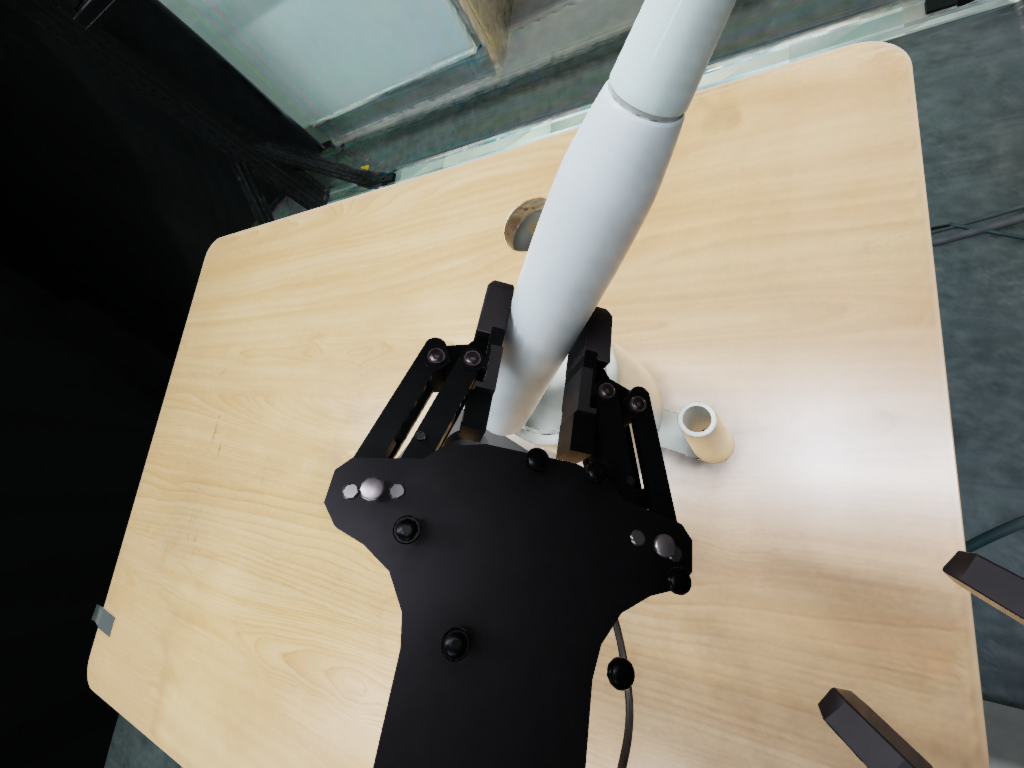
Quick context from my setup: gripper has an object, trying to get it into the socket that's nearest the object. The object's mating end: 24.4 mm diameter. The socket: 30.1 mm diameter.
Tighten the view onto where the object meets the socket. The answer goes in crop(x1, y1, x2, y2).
crop(370, 310, 570, 510)
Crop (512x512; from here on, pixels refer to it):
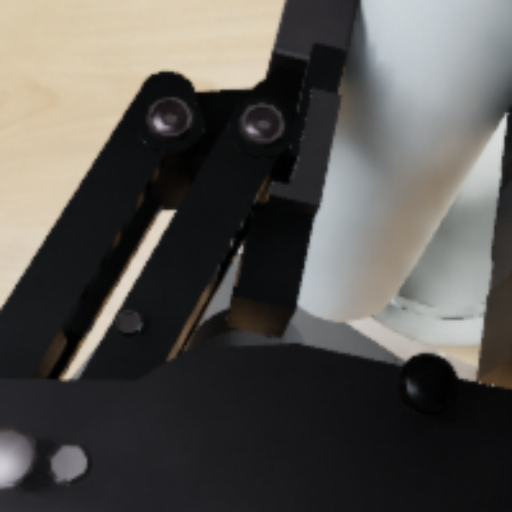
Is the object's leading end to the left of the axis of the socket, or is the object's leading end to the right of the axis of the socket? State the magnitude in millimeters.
9.4 mm right
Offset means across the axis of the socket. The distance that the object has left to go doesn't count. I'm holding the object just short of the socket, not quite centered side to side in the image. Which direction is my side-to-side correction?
Leftward.
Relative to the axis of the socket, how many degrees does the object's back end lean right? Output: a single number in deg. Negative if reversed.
0.0
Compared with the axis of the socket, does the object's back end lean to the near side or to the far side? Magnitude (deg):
0.0°
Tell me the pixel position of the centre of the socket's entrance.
(248, 365)
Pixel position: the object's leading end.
(338, 263)
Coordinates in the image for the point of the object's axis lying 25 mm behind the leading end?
(365, 203)
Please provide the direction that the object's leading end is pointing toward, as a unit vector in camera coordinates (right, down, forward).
[-0.20, 0.45, 0.87]
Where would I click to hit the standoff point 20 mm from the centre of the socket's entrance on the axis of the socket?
(258, 337)
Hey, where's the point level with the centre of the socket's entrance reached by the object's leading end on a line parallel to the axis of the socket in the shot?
(288, 371)
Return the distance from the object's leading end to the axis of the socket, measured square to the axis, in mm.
9.7
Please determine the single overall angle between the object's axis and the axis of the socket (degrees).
0.0
